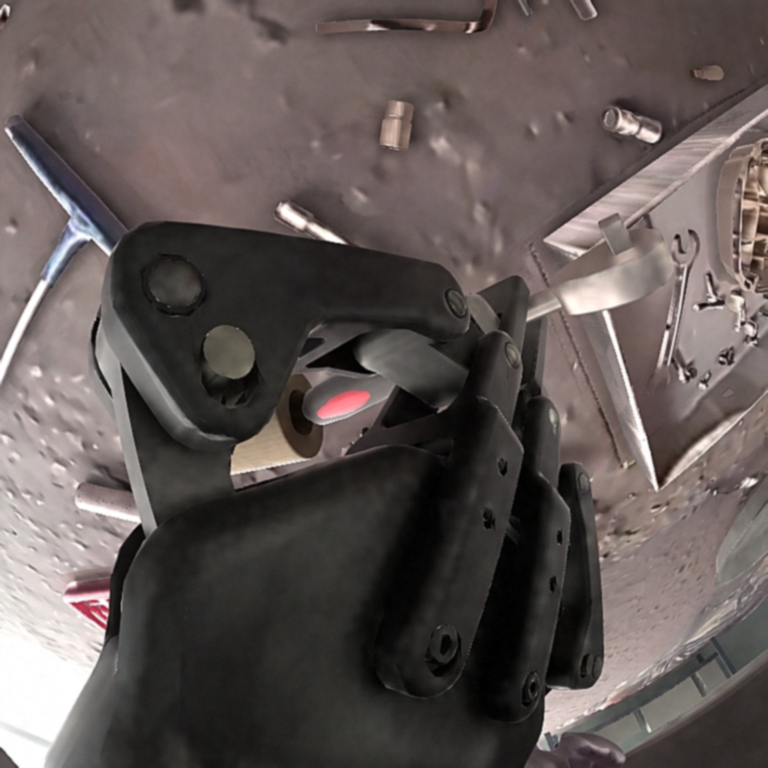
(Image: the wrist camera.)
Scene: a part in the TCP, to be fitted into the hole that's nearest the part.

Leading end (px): (310, 410)
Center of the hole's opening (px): (301, 412)
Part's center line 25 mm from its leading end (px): (343, 394)
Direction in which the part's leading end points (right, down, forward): [-0.68, 0.30, 0.66]
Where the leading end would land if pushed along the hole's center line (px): (301, 412)
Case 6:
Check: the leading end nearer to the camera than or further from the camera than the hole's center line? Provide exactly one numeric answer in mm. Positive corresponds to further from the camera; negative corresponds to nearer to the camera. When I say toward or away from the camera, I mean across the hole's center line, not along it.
0.1
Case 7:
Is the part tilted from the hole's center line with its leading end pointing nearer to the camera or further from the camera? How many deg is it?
Further, 27 degrees
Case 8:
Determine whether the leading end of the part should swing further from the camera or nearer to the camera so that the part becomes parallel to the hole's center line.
Nearer
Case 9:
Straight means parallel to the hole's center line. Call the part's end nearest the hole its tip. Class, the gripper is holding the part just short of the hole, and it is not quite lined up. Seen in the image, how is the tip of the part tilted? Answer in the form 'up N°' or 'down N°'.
down 6°
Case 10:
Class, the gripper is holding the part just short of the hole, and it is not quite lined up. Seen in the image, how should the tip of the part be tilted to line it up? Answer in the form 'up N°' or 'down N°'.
up 6°
